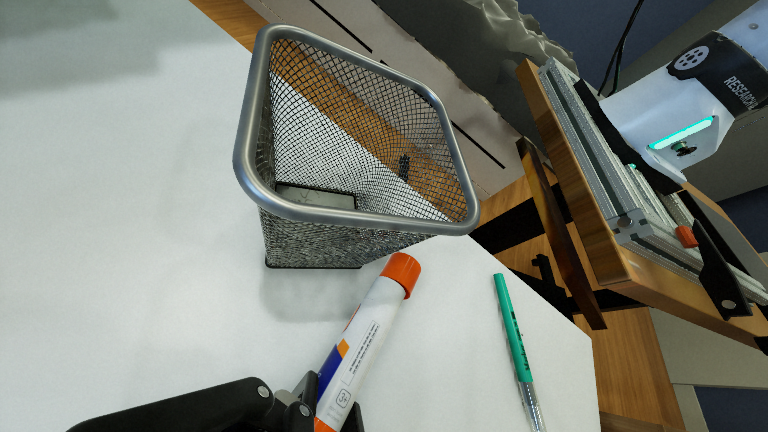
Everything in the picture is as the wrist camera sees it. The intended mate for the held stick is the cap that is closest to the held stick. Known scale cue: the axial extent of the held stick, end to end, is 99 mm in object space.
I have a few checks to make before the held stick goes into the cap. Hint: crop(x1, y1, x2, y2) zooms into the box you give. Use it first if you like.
crop(270, 202, 500, 432)
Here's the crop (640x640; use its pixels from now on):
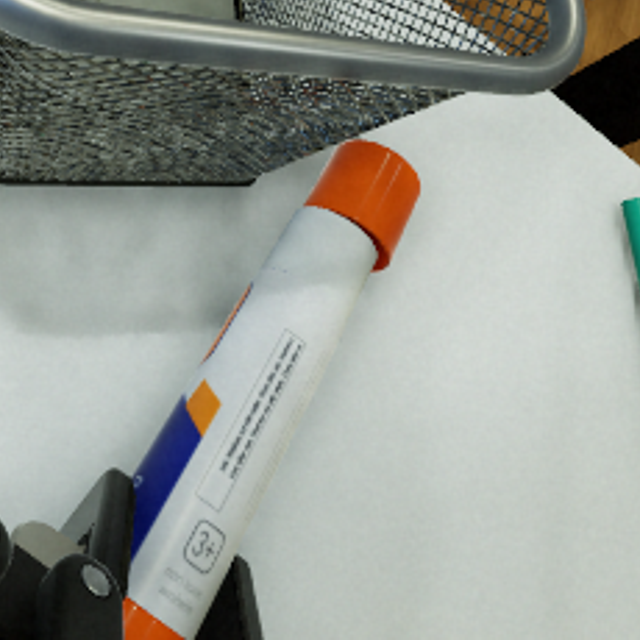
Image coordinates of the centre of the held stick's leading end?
(334, 237)
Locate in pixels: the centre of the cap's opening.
(342, 241)
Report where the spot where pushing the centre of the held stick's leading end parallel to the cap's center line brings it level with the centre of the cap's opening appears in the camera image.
(335, 236)
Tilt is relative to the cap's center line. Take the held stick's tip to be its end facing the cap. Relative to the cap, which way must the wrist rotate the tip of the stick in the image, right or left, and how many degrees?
Left, 2 degrees
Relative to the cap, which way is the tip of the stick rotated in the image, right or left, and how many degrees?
Right, 2 degrees
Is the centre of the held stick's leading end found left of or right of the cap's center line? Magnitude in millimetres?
2 mm left
